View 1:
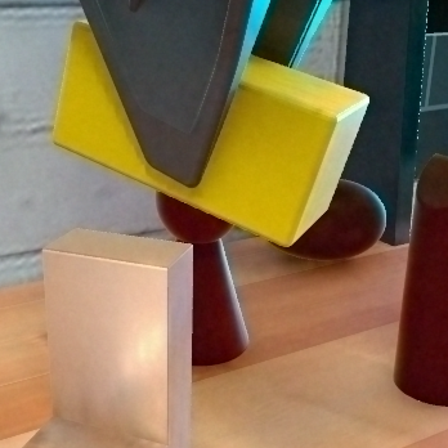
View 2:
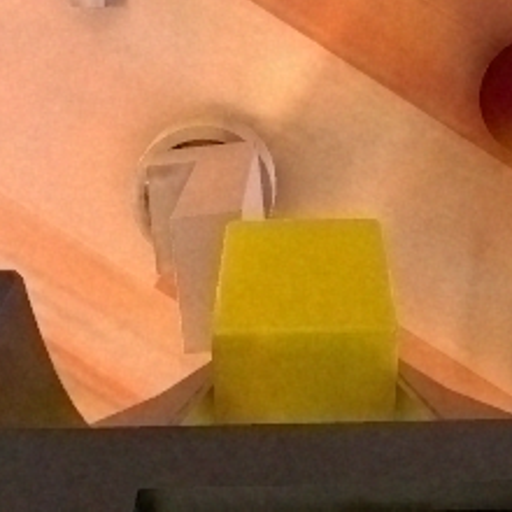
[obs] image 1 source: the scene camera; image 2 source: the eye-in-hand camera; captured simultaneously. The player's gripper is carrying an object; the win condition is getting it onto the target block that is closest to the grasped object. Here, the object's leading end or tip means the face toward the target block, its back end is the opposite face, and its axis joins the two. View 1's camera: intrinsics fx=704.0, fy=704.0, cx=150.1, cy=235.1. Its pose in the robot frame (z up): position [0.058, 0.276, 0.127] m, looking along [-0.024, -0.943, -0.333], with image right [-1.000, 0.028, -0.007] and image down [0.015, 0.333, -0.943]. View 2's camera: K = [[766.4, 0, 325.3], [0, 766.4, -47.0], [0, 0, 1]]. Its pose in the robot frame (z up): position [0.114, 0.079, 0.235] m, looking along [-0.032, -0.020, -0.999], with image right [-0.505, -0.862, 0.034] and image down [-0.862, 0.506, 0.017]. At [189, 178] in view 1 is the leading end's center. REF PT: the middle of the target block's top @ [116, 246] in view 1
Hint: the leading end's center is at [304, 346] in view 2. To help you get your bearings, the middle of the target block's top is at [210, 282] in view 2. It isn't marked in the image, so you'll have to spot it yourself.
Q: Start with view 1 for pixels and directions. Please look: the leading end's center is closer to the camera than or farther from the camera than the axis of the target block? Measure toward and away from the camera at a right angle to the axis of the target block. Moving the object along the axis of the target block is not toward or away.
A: farther
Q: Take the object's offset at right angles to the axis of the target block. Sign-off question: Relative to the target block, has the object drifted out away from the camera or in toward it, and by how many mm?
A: Out away from the camera, 13.6 mm
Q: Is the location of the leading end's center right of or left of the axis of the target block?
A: right
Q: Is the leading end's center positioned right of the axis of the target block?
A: yes
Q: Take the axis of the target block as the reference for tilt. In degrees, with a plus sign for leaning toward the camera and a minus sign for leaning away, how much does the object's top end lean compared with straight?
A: +7.6°
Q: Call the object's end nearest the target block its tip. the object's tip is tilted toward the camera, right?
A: no
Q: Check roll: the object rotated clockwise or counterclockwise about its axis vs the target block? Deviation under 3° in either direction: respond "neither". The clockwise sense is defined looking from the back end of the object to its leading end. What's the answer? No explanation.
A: clockwise
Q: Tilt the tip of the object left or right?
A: Right
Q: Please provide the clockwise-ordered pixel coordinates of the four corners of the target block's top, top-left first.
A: [38, 248], [73, 227], [193, 243], [167, 268]
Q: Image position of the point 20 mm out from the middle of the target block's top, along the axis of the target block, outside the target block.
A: [114, 155]
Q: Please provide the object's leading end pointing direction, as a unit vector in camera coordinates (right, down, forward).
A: [-0.23, 0.87, 0.44]
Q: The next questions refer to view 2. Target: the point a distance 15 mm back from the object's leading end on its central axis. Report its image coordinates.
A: [305, 411]
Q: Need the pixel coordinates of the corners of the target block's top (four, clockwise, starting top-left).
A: [166, 217], [239, 208], [254, 346], [182, 356]
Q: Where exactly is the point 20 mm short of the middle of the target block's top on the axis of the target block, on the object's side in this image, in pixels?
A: [198, 330]
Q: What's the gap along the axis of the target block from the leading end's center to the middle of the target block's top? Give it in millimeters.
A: 11.5 mm
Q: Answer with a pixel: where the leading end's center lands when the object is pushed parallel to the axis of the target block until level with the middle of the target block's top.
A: [304, 317]
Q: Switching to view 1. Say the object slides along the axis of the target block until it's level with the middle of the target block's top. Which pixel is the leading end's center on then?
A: [188, 225]
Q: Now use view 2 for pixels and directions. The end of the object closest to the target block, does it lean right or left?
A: It leans left.
